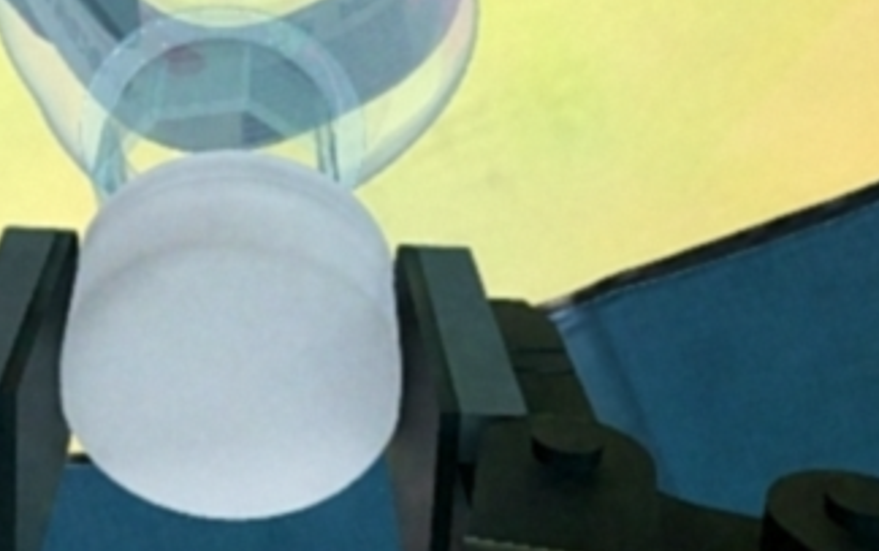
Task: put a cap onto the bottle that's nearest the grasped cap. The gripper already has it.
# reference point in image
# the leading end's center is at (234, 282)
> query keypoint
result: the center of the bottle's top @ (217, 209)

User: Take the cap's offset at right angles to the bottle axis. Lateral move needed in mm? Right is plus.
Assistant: -2.2 mm
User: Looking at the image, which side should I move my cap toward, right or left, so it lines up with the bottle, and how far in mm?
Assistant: Left, 2.2 mm
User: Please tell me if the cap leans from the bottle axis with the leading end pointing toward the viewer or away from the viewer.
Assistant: toward
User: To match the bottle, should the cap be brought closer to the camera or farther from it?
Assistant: Closer
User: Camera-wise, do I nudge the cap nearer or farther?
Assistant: nearer
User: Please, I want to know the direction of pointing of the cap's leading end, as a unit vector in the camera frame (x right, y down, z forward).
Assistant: [0.05, -0.47, 0.88]
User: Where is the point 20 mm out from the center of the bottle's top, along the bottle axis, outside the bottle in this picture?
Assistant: (209, 320)
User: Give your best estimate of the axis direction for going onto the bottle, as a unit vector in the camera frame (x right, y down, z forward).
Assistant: [0.05, -0.40, 0.92]
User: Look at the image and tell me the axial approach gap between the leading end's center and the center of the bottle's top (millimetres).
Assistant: 6.9
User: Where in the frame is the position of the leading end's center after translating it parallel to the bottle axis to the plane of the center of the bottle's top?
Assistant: (236, 246)
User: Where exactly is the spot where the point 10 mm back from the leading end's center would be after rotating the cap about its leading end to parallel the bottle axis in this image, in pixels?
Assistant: (231, 341)
